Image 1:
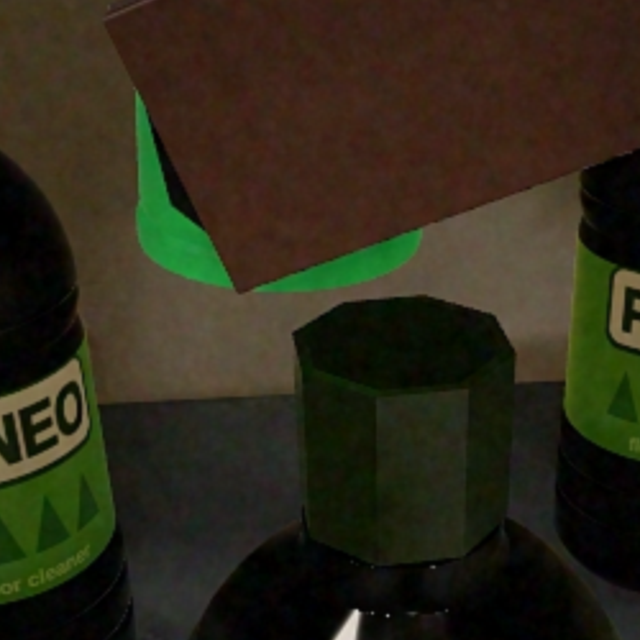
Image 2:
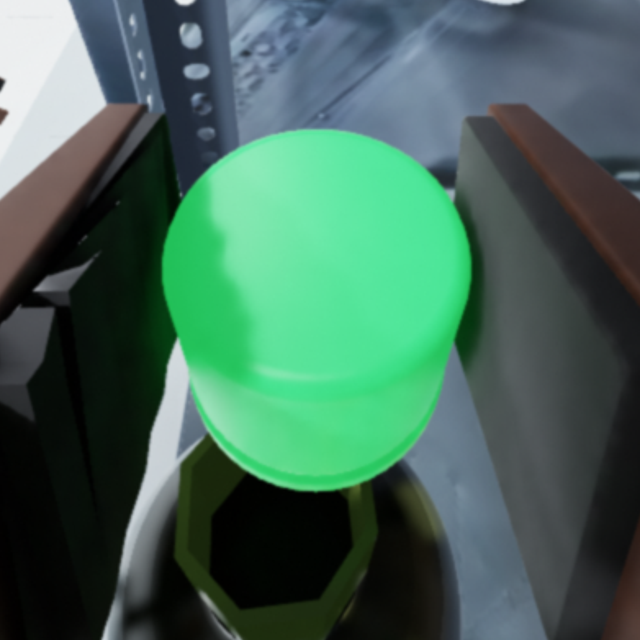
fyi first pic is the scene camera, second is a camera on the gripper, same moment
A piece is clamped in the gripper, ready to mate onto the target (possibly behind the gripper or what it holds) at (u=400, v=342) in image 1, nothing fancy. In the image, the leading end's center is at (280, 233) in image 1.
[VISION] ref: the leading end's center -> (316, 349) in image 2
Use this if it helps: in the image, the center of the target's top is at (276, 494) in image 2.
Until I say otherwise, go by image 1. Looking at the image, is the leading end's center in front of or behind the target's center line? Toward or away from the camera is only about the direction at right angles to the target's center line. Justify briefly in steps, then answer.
Image 1: leading end at (280, 233), target at (400, 342)
Image 2: leading end at (316, 349), target at (276, 494)
Let g be the gap along the axis, d the offset away from image 1's camera, and s the offset to the right in image 1
s ≈ -12.6 mm
In image 1 it looks 11.8 mm out along the axis: 0.89 g + 0.45 d + 0.02 s = 11.8
In image 2 it looks 7.0 mm across the axis (right is positive): 0.98 d - 0.22 s = 7.0
Solving: g = 11.4 mm, d = 4.3 mm
Answer: behind

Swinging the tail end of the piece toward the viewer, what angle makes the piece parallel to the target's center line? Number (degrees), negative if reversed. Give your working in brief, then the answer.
Leading end at (280, 233)
10 mm back along its center line: (279, 142)
If it were straight, that would be at (274, 142)
The difference has a component of 0.2 px toward the viewer
At about 3.13 px/mm, that's 0.2 / 3.13 = 0.1 mm
Its tail end leans asin(0.1 / 10) = 1° that way, so its leading end points away from the viewer
Answer: -1

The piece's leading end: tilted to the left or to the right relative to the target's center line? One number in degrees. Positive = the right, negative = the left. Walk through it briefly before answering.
Leading end at (280, 233)
10 mm back along its center line: (279, 142)
If it were straight, that would be at (274, 142)
The difference has a component of 5.7 px to the right
At about 9.67 px/mm, that's 5.7 / 9.67 = 0.6 mm
Its tail end leans asin(0.6 / 10) = 3° that way, so its leading end points to the left
Answer: -3
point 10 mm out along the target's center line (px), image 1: (399, 256)
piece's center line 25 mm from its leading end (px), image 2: (317, 234)
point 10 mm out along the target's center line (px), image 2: (272, 465)
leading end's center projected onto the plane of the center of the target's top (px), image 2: (316, 389)
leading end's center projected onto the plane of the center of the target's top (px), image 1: (286, 328)

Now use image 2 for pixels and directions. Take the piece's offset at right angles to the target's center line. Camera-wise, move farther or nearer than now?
Nearer

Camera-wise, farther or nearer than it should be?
Farther
